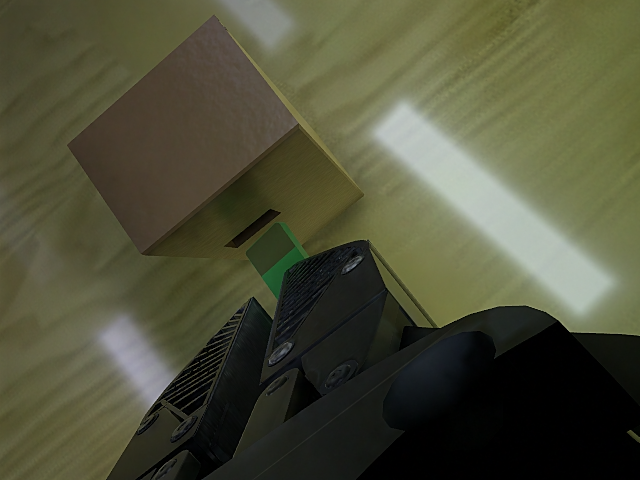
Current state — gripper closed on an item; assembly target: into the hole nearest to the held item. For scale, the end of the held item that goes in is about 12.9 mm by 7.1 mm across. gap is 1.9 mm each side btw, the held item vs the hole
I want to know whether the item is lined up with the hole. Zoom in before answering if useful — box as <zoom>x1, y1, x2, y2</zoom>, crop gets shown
<zoom>190, 160, 320, 290</zoom>
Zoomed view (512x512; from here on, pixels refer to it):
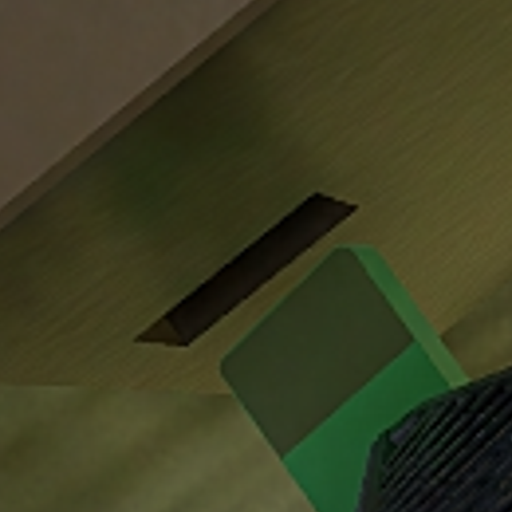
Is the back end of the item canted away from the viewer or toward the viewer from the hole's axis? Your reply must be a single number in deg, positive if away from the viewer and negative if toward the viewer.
6
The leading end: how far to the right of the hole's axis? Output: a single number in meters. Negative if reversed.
0.002
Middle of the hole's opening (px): [248, 272]
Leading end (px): [290, 289]
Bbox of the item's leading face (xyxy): [209, 238, 368, 341]
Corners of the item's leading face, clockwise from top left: [209, 341], [346, 238], [368, 238], [237, 336]
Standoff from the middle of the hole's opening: 0.003 m
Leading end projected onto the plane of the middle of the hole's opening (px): [267, 257]
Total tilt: 6 deg
